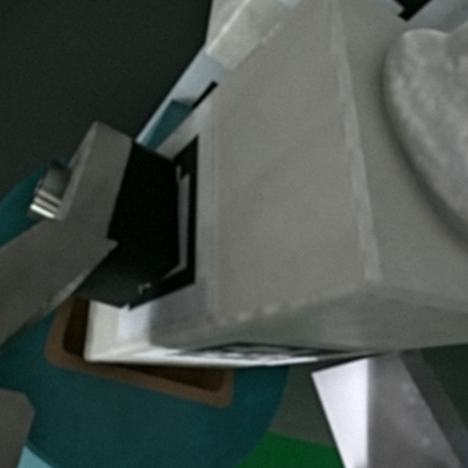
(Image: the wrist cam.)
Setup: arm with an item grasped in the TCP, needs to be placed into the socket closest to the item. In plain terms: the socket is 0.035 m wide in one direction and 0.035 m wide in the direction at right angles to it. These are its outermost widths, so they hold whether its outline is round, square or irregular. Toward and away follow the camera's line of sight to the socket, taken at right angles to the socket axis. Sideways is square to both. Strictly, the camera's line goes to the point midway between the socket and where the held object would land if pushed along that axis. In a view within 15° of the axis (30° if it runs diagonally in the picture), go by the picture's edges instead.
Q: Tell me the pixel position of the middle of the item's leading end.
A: [164, 287]

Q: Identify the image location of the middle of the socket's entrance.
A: [161, 292]

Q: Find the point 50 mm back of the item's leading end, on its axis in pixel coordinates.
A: [355, 201]

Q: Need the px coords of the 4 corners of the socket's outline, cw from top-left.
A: [105, 198], [232, 251], [222, 394], [58, 351]

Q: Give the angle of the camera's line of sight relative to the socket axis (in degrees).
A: 33 deg

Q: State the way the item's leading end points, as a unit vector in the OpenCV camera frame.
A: [-0.53, 0.34, 0.78]

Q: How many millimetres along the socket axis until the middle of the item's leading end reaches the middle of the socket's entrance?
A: 5 mm

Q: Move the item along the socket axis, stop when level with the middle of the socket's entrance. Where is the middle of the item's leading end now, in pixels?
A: [153, 296]

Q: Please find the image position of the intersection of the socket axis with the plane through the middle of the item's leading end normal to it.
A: [172, 283]

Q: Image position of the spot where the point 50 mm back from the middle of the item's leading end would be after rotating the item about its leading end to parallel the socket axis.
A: [347, 148]

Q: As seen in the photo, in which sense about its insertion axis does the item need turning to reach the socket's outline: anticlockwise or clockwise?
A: clockwise

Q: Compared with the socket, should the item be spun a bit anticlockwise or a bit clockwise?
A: clockwise

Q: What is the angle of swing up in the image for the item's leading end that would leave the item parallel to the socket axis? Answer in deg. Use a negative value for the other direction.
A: -6

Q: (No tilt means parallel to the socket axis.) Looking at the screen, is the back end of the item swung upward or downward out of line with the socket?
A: downward

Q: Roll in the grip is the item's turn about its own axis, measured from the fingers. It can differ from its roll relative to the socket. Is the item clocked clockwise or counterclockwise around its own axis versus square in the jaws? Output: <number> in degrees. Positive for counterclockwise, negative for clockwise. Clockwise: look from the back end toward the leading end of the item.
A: 11

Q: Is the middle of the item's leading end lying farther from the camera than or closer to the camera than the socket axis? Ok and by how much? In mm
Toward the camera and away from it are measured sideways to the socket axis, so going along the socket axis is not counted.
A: Closer, 2 mm

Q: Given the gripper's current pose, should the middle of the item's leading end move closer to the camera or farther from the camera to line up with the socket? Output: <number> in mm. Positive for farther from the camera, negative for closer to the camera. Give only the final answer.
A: 2

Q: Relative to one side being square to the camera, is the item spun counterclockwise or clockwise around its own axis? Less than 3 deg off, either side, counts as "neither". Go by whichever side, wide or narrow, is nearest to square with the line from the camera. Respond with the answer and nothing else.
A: Clockwise

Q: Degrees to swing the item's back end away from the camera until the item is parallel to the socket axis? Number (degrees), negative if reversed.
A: 6

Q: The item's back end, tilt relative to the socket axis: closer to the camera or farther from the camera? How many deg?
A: Closer, 6 deg
